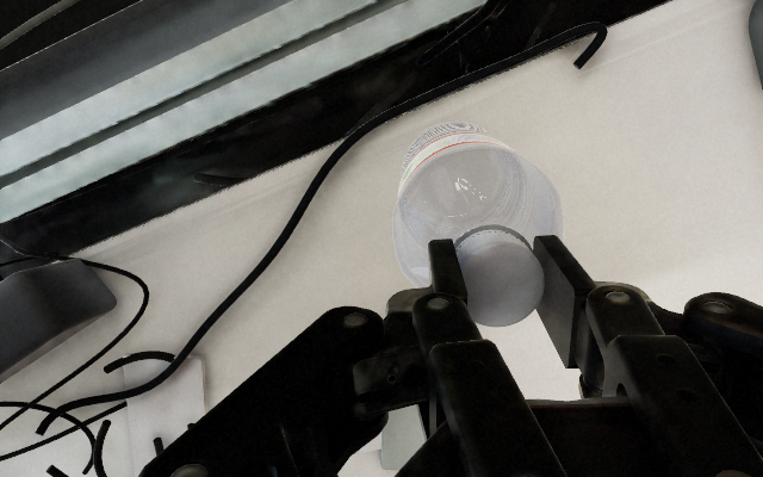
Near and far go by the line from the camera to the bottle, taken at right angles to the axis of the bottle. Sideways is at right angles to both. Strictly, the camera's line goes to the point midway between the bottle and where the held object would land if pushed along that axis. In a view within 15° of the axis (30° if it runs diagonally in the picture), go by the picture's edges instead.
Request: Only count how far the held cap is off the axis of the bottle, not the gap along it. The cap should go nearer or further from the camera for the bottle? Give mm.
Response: Further, 1.9 mm.
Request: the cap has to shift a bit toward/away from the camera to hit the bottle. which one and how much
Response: away, 1.9 mm
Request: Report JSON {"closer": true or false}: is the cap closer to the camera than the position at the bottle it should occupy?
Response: {"closer": true}
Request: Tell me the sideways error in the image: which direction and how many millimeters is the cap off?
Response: Left, 0.8 mm
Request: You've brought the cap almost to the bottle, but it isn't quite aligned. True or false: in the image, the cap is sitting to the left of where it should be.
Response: True
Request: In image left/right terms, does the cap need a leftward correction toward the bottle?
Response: No
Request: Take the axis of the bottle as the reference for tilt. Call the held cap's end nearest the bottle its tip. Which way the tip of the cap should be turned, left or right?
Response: It should be turned to the right.
